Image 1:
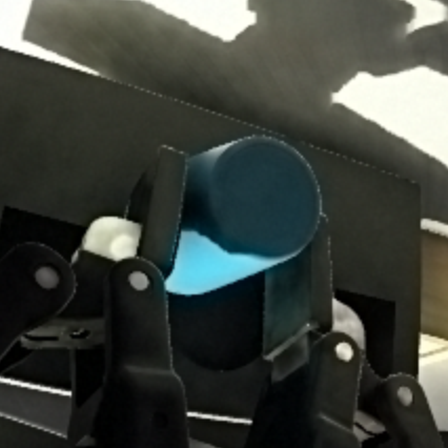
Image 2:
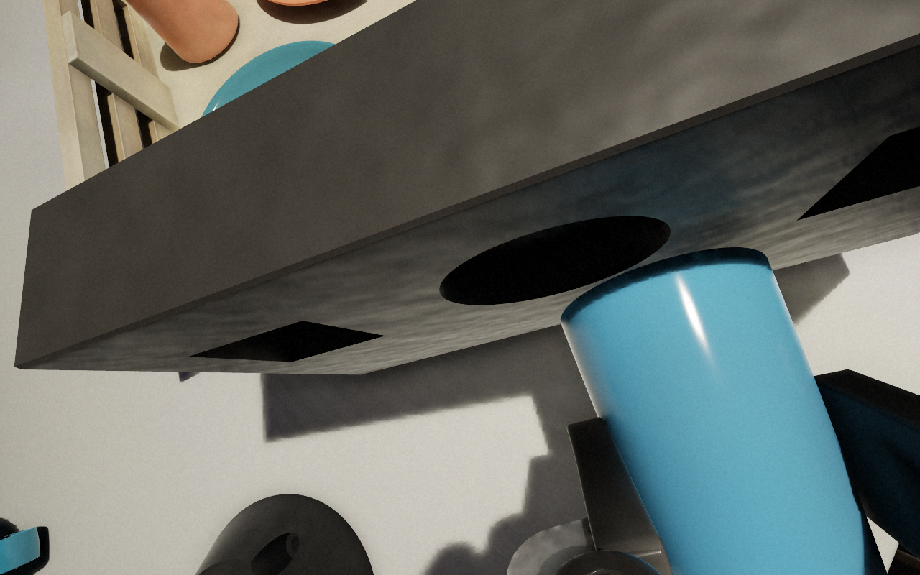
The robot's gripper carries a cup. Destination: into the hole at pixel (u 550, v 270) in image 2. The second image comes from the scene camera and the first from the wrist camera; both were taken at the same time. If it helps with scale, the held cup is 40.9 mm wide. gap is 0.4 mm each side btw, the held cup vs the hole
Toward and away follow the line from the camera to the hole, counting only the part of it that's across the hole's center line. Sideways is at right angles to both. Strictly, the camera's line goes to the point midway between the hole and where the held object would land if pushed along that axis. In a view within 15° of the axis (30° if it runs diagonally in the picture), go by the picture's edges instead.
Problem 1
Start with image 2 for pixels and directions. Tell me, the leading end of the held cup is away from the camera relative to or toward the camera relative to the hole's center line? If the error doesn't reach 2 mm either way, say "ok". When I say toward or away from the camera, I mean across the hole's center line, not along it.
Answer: away
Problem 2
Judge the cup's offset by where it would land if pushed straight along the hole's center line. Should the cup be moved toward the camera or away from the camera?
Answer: toward the camera
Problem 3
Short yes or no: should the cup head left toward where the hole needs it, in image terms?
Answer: Yes
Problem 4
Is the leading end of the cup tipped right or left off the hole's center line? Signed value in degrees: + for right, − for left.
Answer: -2
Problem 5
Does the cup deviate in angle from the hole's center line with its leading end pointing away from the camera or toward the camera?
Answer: away
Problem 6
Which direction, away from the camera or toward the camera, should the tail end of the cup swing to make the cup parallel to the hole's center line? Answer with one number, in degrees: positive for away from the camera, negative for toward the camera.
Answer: 7
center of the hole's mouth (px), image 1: (221, 306)
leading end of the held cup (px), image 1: (186, 229)
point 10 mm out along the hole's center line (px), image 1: (236, 301)
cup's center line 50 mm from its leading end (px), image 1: (261, 200)
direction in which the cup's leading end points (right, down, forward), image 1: [-0.26, 0.21, 0.94]
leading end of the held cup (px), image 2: (655, 296)
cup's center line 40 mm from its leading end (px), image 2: (737, 505)
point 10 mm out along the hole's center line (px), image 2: (564, 322)
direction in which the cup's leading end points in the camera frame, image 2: [-0.17, -0.90, 0.41]
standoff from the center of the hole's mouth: 6 mm
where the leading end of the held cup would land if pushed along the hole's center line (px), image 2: (646, 268)
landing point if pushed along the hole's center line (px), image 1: (179, 234)
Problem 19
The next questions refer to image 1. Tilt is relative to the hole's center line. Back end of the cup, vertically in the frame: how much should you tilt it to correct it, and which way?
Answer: 5°, up
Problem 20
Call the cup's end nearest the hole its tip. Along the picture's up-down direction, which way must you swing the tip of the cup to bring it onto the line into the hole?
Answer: Downward
